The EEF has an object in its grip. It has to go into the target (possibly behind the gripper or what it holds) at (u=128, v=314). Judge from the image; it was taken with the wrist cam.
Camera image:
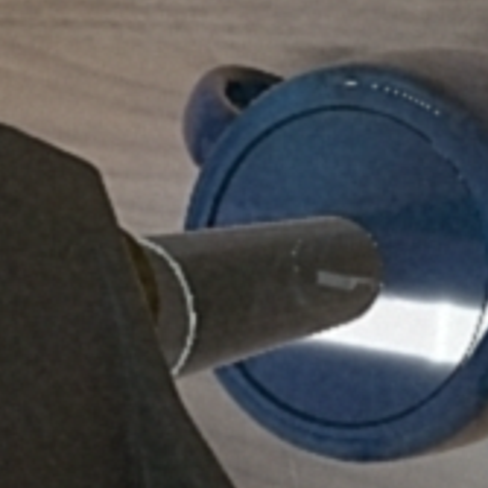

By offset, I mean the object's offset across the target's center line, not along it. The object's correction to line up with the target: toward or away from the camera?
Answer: Away
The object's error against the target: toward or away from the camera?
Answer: Toward
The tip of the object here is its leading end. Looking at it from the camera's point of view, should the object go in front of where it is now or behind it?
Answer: behind
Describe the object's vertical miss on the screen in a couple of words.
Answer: Too far up
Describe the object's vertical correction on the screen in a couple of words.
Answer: Move it down
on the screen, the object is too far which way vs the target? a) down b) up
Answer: b
